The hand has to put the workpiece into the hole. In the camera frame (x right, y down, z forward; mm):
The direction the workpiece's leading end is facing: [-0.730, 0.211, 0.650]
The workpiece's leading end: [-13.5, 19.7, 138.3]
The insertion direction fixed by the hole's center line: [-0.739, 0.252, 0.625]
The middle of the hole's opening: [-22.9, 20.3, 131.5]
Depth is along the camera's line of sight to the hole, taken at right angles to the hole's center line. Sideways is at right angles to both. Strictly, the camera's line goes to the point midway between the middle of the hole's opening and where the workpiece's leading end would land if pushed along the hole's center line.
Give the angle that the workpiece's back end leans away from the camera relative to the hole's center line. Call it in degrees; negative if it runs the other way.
-2
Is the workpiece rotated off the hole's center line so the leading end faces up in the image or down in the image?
up
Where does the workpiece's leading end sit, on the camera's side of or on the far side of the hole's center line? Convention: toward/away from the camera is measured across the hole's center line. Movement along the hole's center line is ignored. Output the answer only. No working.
far side
